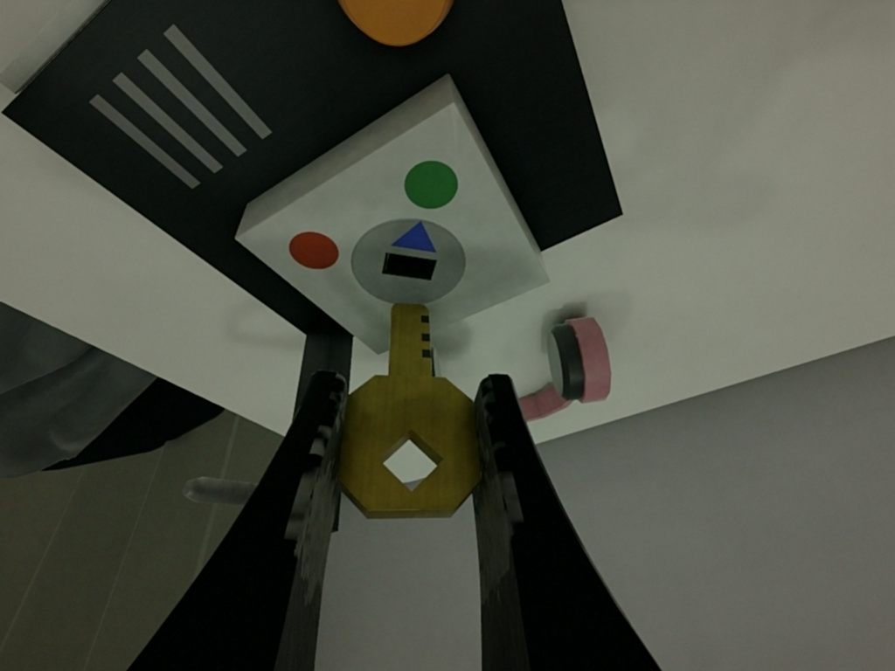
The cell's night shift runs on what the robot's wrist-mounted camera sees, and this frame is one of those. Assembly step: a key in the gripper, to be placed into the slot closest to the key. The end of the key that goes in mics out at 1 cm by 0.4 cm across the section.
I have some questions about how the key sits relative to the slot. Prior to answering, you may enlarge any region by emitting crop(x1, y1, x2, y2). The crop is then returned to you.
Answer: crop(280, 220, 510, 450)
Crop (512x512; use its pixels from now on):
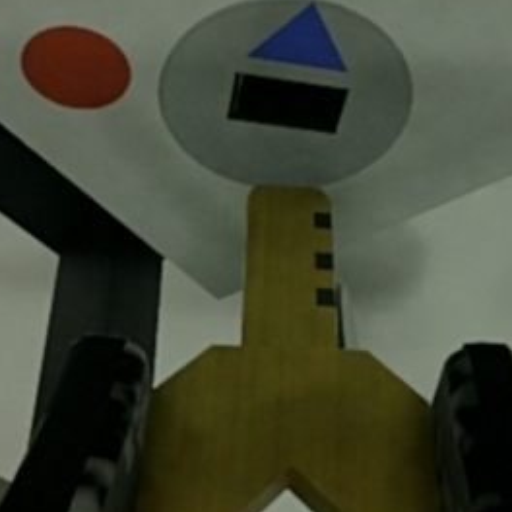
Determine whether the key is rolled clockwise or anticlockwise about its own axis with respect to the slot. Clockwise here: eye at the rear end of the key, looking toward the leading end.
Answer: anticlockwise
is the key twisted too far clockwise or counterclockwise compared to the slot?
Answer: counterclockwise
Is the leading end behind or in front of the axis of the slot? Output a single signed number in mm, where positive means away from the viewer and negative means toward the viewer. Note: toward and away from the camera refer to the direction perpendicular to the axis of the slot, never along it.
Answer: 7.9
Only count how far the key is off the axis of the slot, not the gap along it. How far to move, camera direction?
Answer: 7.9 mm toward the camera.
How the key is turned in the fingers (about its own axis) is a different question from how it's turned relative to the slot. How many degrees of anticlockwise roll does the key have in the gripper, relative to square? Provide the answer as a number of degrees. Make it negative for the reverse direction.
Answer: -3
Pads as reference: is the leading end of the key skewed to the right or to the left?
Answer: left
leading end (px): (287,190)
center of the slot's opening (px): (287,104)
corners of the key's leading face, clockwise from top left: (250,179), (326,184), (323,201), (249,196)
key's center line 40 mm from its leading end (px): (289,502)
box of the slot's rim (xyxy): [232, 76, 342, 129]
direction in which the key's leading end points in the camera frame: [-0.06, -0.77, 0.63]
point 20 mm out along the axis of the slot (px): (291,232)
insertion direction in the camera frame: [-0.08, -0.77, 0.63]
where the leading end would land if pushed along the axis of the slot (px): (286,152)
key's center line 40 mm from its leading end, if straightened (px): (296,501)
